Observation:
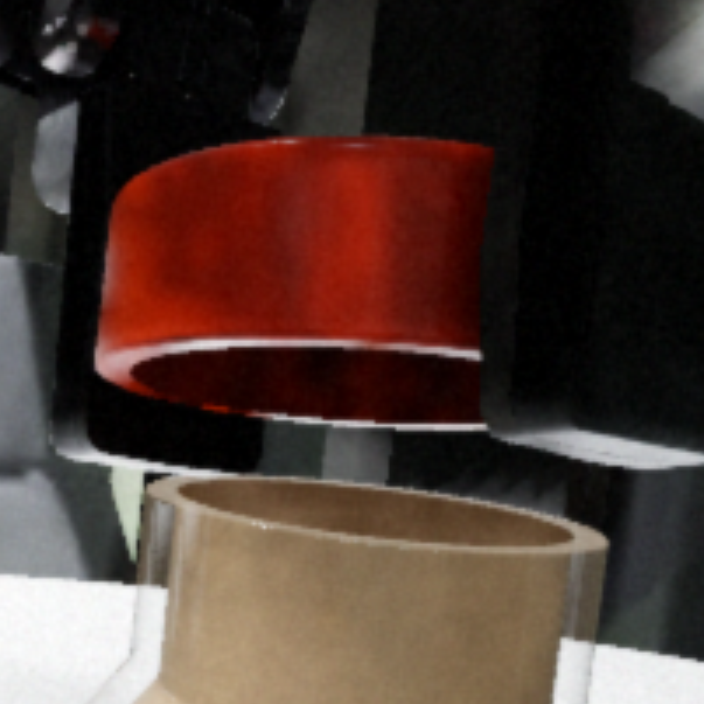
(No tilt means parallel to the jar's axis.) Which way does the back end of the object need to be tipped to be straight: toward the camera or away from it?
The back end needs to be tipped toward the camera.
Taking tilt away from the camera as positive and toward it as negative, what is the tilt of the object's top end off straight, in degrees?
+12°
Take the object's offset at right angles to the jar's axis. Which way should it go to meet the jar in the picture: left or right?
Right
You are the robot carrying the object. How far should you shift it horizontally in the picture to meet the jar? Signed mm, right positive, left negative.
+2 mm
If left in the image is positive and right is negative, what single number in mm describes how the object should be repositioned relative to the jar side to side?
-2 mm
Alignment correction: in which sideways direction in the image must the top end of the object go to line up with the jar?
Right
